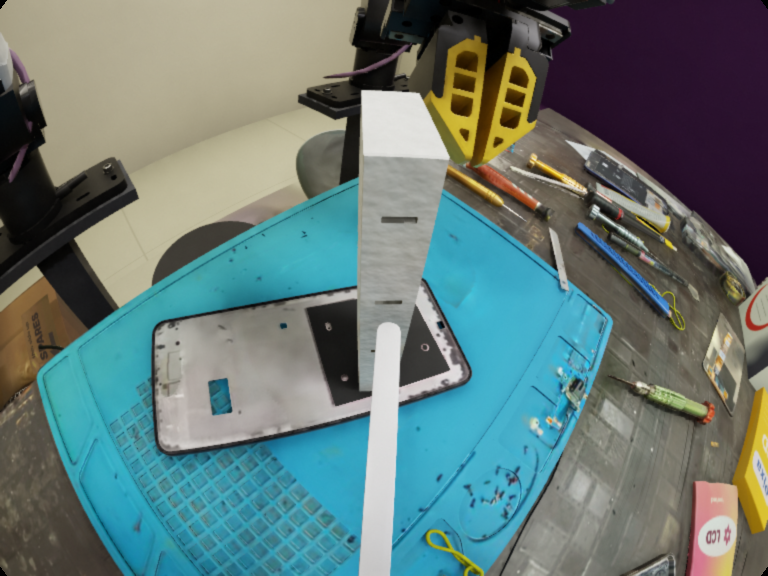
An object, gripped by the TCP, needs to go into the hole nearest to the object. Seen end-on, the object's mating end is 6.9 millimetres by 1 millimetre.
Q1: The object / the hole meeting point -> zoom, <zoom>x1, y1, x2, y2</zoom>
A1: <zoom>310, 280, 450, 420</zoom>
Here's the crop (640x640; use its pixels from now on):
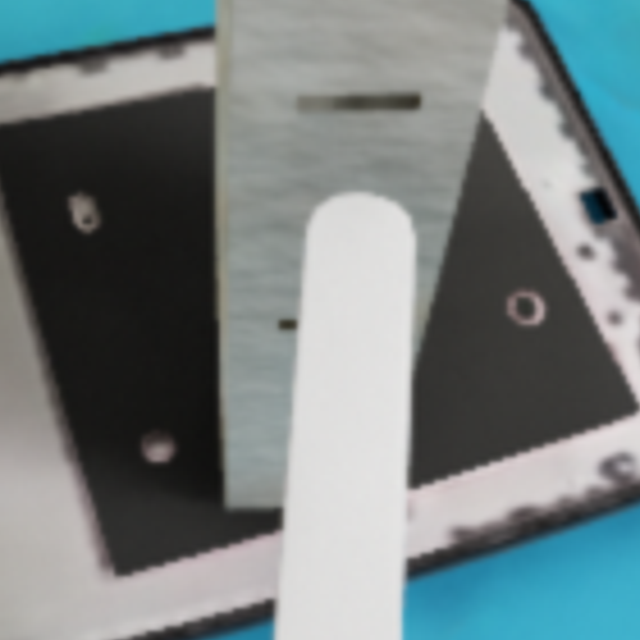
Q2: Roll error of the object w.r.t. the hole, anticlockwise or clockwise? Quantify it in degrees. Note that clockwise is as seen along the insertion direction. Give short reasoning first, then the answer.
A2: Across its leading end, its midline runs from [314, 191] to [409, 200]
Matched to the hole, that would run from [314, 192] to [409, 199]
So it's rolled about 1° clockwise
=> 1° clockwise
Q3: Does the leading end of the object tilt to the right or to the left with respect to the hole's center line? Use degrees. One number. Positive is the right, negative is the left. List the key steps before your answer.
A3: Leading end at [362, 195]
20 mm back along its center line: [345, 500]
If it were straight, that would be at [388, 497]
The difference has a component of 42.9 px to the left
At about 17.79 px/mm, that's 42.9 / 17.79 = 2.4 mm
Its rear end leans asin(2.4 / 20) = 7° that way, so its leading end points to the right
=> 7
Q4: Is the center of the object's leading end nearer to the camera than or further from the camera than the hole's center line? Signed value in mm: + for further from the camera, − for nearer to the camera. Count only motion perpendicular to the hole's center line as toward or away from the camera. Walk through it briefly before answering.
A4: Leading end at [362, 195], hole at [358, 102]
Gap along the axis ≈ 4.5 mm
Pushed straight in, it lands at [357, 136]
Its miss has a component of 33.4 px further from the camera
Scale that way ≈ 8.87 px/mm
Offset = 33.4 / 8.87 = 3.8 mm
=> 3.8
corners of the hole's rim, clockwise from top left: [296, 94], [422, 93], [418, 110], [294, 112]
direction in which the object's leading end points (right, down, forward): [0.05, -0.81, 0.58]
